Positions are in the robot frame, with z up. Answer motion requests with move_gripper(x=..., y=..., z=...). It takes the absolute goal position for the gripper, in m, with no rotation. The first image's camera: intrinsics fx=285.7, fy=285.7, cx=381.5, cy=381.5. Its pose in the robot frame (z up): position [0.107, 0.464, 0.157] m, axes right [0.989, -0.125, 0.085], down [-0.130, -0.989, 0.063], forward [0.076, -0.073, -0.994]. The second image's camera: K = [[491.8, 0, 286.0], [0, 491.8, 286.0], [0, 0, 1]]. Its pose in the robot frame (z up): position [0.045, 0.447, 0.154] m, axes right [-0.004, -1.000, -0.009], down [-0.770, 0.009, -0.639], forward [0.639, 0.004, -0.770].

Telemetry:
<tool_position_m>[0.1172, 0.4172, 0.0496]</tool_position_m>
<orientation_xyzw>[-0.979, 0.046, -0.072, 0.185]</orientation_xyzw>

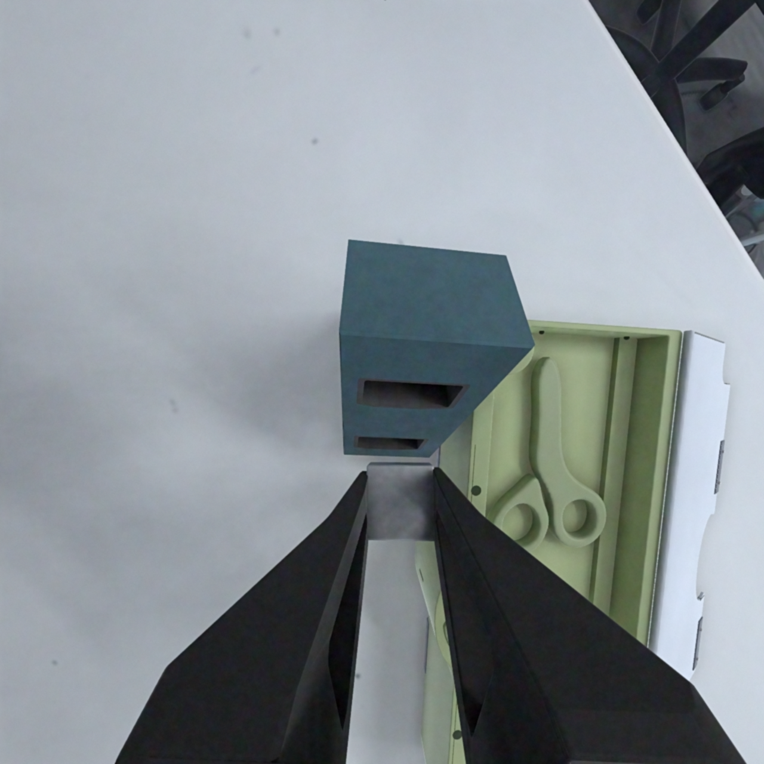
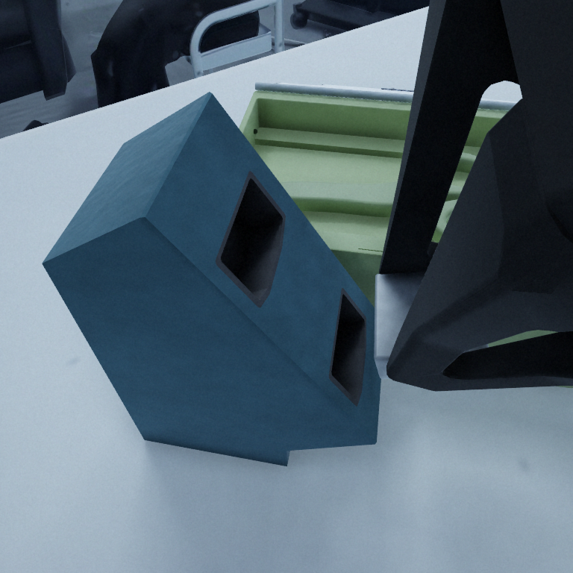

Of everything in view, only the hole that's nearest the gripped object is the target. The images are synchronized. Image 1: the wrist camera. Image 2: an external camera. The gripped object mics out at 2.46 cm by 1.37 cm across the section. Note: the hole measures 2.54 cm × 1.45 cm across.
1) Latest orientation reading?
[-0.979, 0.046, -0.072, 0.185]
